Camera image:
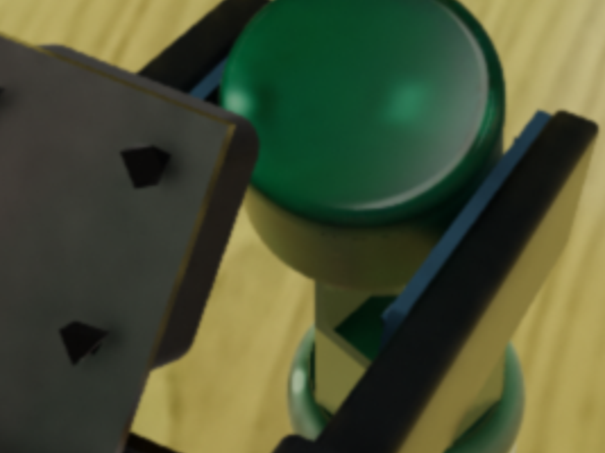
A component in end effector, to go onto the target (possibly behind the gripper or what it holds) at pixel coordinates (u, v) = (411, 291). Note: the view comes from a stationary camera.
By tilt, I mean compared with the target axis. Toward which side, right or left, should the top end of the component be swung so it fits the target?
right
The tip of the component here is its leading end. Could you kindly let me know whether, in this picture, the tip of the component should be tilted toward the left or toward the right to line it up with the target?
The tip should be tilted toward the left.
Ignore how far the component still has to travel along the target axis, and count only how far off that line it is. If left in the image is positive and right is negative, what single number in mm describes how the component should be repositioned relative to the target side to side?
-5.9 mm
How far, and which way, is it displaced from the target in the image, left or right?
5.9 mm left
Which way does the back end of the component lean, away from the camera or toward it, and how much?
Toward the camera, 11.4 degrees.
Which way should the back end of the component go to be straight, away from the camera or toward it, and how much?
Away from the camera, 11.4 degrees.
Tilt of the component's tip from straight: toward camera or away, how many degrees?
Away, 11.4°
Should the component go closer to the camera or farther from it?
Farther
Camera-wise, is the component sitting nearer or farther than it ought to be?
nearer
